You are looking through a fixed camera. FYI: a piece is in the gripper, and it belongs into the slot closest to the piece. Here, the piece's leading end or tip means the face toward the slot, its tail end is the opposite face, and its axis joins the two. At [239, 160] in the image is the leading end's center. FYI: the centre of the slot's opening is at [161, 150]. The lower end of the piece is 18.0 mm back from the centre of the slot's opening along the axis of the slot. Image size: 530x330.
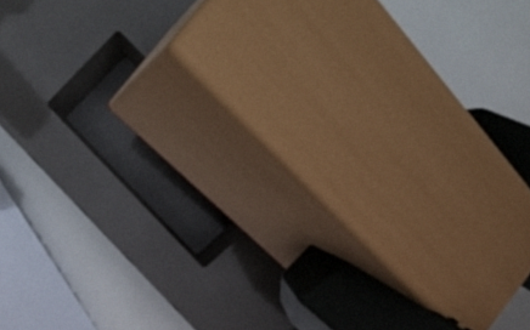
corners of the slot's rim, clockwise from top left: [118, 28], [282, 198], [203, 269], [45, 103]
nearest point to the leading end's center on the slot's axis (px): [161, 140]
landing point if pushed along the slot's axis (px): [222, 165]
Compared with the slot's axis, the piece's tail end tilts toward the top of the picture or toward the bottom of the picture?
down
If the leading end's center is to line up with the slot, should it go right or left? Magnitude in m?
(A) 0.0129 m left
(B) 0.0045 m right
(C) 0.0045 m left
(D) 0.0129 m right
A
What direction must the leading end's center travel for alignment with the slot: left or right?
left
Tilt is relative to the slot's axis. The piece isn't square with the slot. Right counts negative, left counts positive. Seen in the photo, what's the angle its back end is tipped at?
-17.5°
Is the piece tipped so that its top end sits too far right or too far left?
right
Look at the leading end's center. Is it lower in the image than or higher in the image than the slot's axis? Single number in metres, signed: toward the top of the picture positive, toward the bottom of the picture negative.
-0.0034
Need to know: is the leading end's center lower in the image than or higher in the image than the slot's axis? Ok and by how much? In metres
0.0034 m lower
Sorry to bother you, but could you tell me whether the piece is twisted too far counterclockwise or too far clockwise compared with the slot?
Counterclockwise
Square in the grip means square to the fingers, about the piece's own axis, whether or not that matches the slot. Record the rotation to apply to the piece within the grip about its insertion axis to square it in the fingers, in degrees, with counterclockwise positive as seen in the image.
-6.9°
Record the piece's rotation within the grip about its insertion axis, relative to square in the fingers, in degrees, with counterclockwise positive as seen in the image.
+6.9°
